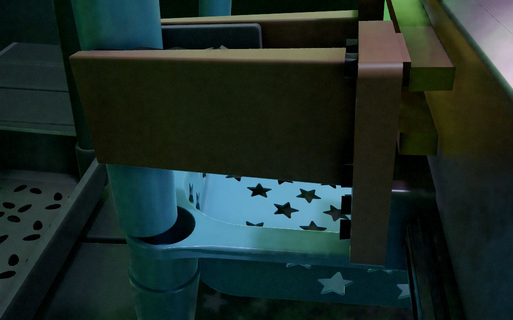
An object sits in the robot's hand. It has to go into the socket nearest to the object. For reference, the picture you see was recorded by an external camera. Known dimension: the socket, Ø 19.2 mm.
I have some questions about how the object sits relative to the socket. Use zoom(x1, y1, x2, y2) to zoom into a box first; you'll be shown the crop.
zoom(70, 140, 220, 290)
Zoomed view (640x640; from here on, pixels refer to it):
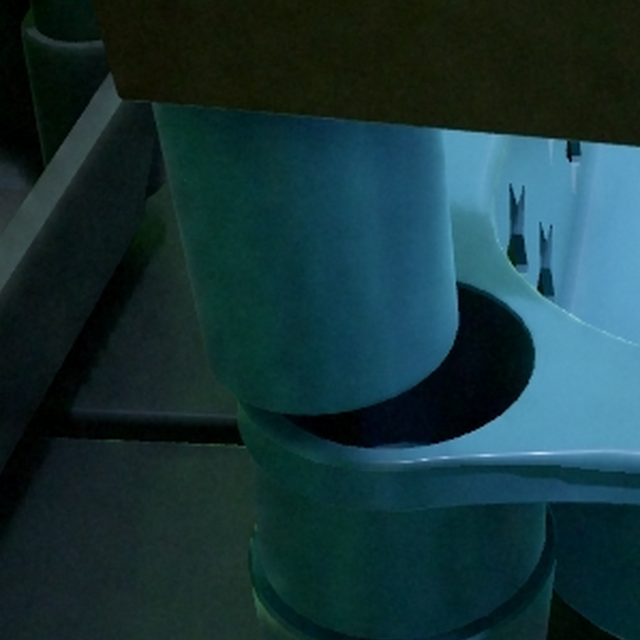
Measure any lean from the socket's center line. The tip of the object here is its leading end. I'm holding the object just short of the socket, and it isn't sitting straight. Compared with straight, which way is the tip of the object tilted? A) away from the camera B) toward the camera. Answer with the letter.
B
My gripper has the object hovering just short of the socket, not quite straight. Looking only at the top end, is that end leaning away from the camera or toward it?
Away from the camera.
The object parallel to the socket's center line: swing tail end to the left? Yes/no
no
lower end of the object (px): x=336, y=346
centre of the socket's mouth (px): x=399, y=355
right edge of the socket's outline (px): x=534, y=345
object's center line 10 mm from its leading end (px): x=318, y=230
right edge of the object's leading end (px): x=460, y=330
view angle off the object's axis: 53°
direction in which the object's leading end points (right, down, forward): [0.00, 0.87, 0.50]
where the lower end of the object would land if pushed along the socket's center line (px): x=337, y=365
